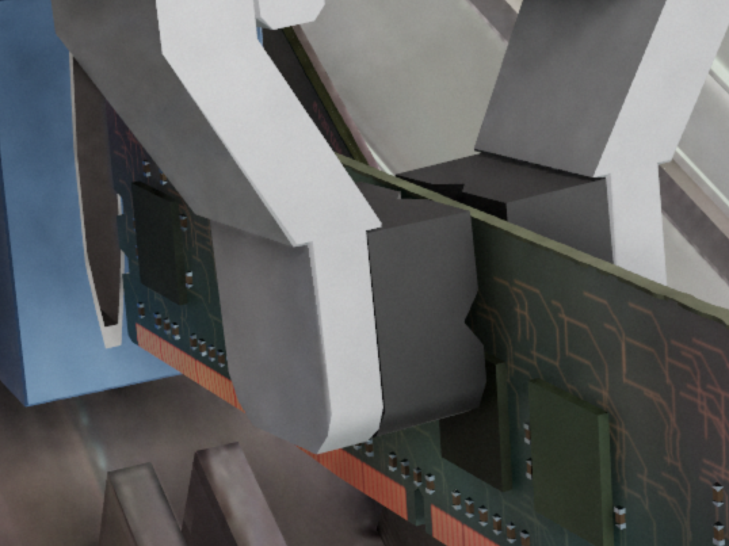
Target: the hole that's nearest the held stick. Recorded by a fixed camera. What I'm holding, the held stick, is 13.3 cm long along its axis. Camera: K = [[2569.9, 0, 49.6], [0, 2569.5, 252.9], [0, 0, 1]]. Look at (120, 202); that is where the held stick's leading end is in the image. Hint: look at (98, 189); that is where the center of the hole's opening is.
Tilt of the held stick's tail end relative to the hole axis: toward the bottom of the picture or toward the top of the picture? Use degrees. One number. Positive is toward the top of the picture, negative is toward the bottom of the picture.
1
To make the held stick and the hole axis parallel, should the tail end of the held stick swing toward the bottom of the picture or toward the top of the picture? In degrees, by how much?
down, 1°
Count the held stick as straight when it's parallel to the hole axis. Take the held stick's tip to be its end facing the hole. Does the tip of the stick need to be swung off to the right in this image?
Yes.
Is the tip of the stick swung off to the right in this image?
No.
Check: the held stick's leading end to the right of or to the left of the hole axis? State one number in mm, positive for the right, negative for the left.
0.5
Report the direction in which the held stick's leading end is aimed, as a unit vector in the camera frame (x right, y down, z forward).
[-0.39, -0.23, 0.89]
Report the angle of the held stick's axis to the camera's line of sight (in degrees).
28°
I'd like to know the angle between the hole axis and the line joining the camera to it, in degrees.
24°
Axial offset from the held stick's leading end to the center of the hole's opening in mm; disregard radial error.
5.6 mm
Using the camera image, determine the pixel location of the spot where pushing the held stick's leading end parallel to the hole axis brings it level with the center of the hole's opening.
(103, 190)
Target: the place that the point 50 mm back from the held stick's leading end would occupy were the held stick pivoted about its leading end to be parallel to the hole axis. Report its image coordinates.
(305, 340)
